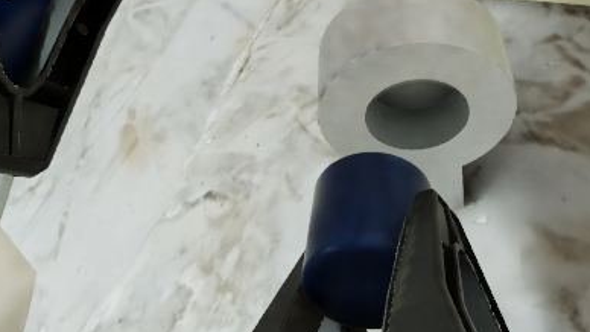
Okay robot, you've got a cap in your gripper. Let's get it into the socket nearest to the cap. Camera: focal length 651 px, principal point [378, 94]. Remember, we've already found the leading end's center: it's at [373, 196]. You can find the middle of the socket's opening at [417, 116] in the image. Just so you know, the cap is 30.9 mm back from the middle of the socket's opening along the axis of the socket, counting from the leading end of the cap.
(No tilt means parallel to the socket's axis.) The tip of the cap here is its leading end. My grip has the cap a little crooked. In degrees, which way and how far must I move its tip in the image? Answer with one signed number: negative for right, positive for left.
3°
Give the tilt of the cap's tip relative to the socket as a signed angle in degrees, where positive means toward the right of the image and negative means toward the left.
+3°
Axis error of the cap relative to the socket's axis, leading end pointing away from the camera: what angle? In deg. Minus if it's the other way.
+11
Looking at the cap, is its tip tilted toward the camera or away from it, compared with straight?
away
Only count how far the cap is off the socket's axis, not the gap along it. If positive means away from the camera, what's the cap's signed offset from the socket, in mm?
-9.3 mm
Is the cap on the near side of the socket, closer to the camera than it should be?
Yes
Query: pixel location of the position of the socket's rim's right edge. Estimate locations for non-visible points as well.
[469, 112]
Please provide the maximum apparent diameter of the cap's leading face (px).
119
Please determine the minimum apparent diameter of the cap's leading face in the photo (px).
86
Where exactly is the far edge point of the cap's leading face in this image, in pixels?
[377, 237]
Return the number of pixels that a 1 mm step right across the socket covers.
3.8
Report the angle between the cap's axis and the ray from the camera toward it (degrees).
44
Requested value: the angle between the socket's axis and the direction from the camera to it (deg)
48
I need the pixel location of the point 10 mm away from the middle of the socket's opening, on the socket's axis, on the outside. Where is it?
[420, 146]
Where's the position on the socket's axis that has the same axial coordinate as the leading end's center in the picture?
[428, 216]
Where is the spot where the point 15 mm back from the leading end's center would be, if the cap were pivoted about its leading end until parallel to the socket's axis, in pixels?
[376, 257]
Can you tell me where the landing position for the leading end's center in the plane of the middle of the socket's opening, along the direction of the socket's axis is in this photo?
[368, 95]
